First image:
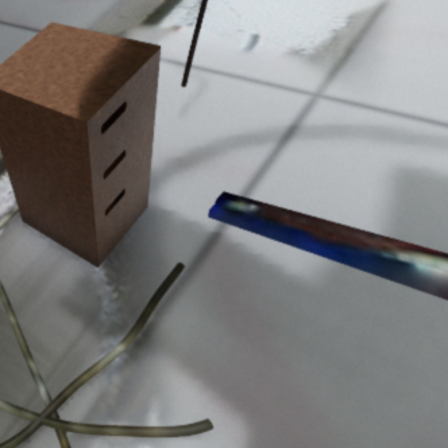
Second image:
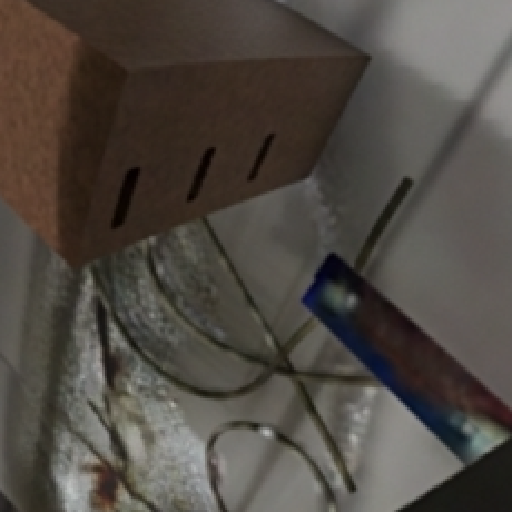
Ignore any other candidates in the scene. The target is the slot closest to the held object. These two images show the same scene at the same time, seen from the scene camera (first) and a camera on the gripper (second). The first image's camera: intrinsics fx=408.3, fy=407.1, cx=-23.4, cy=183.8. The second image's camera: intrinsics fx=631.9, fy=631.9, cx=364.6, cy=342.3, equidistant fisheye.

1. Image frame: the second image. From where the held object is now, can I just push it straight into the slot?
No. Tilt the held object's rear end 5 degrees toward the top of the picture and 8 degrees further from the camera, pivoting on its leading end. Twist it 15 degrees anticlockwise, as seen from its rear end. Move the held object 2 mm toward the top of the picture and 2 mm further from the camera. Then slide it straight in.
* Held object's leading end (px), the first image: (214, 203)
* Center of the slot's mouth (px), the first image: (114, 164)
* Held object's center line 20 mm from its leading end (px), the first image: (300, 230)
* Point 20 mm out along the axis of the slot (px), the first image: (173, 189)
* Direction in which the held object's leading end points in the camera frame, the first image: [-0.64, -0.29, 0.71]
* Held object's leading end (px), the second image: (316, 275)
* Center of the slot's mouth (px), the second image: (200, 175)
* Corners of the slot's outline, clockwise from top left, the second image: (205, 148), (217, 145), (196, 199), (184, 203)
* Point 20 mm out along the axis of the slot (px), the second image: (275, 232)
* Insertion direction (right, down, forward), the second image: [-0.78, -0.62, 0.12]
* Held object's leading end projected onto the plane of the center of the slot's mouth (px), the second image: (192, 179)
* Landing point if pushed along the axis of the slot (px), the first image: (113, 160)

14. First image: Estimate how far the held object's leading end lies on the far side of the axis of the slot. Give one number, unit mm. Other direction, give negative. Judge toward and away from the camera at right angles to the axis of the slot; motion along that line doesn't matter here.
-2

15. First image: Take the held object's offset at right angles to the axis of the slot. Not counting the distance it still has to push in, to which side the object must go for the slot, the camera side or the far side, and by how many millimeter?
To the far side, 2 mm.
